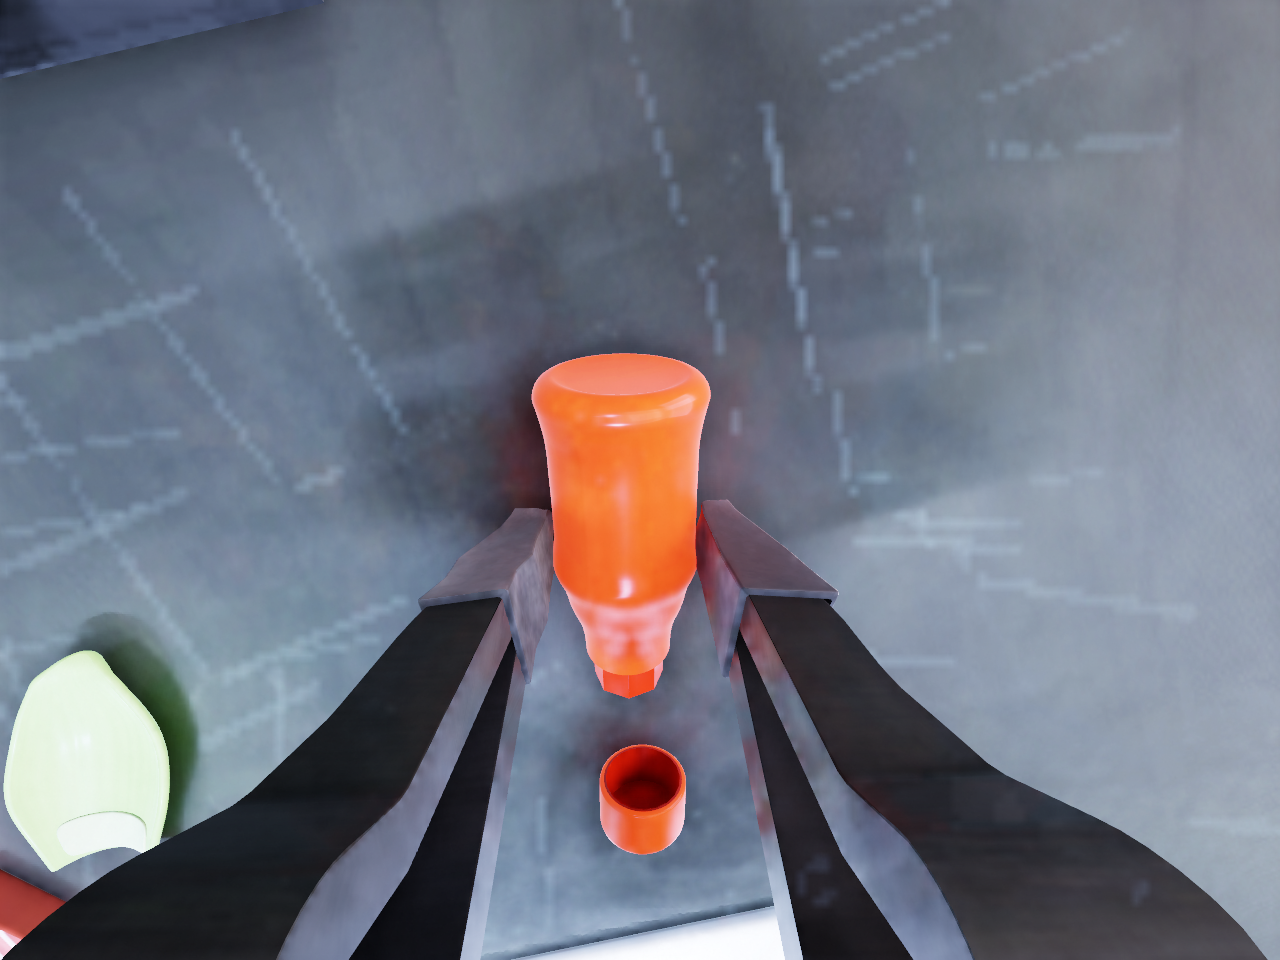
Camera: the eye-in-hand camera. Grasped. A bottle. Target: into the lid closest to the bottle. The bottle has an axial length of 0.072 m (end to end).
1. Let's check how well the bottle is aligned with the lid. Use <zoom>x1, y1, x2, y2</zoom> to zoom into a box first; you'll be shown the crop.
<zoom>370, 440, 850, 920</zoom>
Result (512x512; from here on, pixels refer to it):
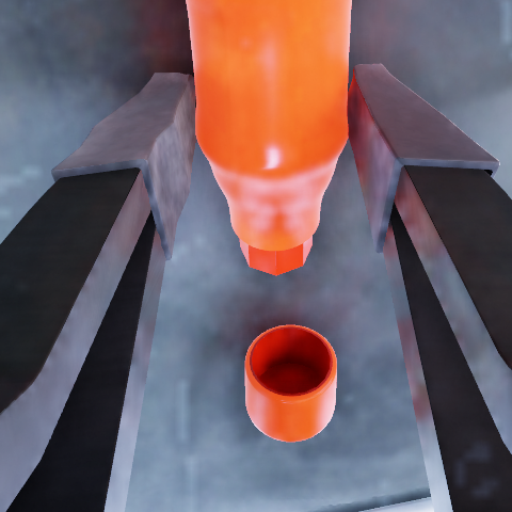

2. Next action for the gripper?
Tilt the bottle's tail end 12° to the far side, pivoting on its leading end. Shift the bottle 0.4 cm right and 0.7 cm to the near side. Then push it straight in.

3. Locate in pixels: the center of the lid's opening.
(291, 358)

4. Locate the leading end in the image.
(276, 245)

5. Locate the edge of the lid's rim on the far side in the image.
(290, 328)

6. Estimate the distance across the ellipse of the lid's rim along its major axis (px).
78

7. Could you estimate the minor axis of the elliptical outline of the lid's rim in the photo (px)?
65

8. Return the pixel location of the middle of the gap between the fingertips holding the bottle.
(270, 89)

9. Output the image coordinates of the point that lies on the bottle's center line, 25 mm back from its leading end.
(273, 156)

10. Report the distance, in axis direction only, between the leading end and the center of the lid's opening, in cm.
2.4

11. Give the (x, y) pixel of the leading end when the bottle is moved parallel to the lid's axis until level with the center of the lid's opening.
(275, 333)

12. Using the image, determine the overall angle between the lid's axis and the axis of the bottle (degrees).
12
